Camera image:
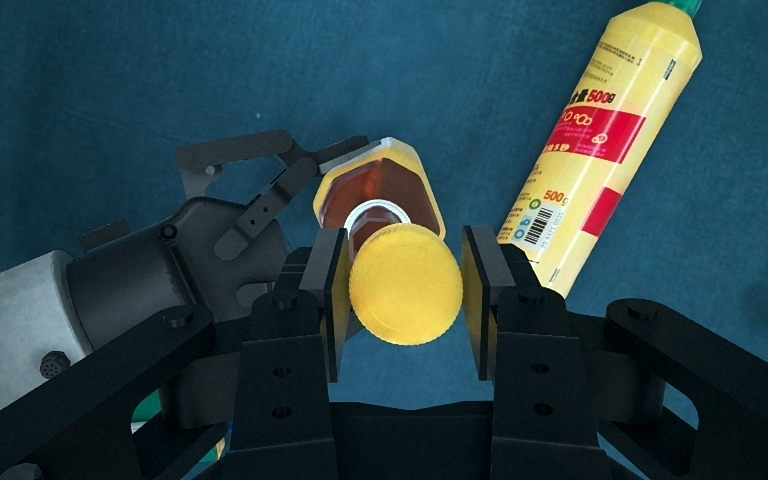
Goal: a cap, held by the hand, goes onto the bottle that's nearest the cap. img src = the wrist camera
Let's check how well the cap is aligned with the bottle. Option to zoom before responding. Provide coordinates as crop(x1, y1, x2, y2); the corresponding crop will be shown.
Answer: crop(280, 140, 500, 360)
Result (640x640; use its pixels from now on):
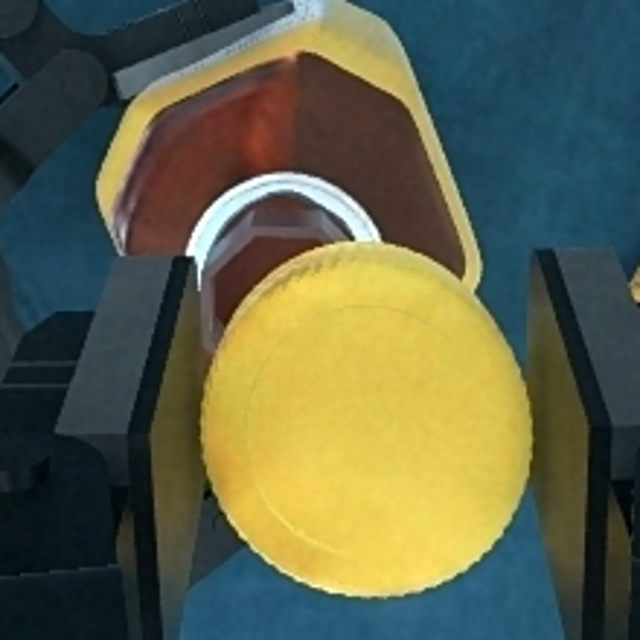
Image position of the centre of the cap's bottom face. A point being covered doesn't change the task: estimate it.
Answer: (368, 396)
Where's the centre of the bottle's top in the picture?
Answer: (283, 311)
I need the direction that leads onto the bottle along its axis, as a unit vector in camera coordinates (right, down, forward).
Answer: [0.02, -0.21, 0.98]
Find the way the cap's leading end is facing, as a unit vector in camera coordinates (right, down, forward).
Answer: [0.02, -0.09, 1.00]
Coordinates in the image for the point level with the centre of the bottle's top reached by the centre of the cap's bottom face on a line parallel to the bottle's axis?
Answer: (357, 253)
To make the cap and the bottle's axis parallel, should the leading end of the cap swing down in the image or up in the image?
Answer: Up
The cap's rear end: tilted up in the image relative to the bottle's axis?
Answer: Yes
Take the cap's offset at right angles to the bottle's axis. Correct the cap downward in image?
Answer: Yes
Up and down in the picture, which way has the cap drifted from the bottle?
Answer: Up
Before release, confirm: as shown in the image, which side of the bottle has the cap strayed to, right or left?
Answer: Right
